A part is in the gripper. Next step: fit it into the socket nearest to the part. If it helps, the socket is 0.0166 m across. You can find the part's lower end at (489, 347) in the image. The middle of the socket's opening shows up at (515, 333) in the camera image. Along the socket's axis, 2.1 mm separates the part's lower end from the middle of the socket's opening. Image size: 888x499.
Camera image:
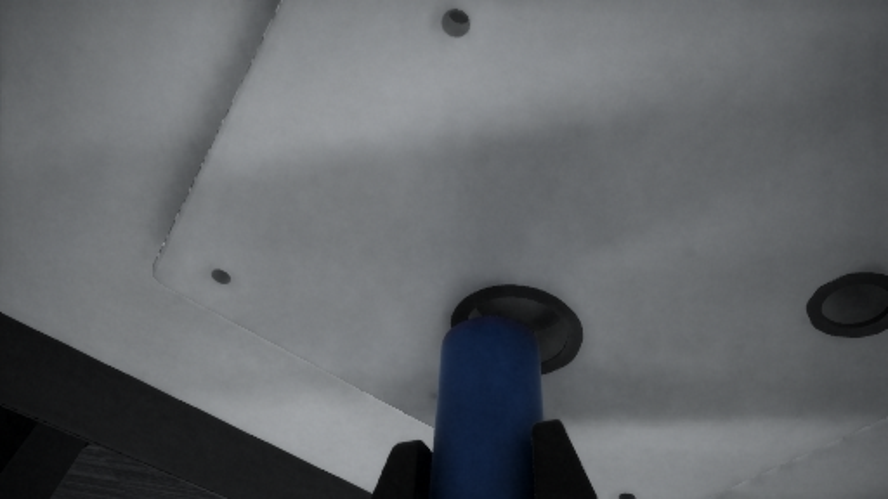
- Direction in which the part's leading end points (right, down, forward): [0.04, -0.64, 0.77]
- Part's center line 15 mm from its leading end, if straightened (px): (477, 424)
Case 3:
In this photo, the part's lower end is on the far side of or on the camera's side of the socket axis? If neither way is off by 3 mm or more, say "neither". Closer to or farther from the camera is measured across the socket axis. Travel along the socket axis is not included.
neither
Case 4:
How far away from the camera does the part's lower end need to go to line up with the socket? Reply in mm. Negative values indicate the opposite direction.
-2
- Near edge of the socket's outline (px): (521, 297)
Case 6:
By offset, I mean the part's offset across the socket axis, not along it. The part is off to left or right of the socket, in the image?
Left
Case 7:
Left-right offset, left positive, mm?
4 mm
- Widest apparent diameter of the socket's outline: 103 px
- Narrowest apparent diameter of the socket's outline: 69 px
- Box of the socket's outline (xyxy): [465, 297, 567, 367]
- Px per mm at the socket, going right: 6.1
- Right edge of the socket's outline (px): (567, 341)
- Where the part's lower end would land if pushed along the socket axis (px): (491, 338)
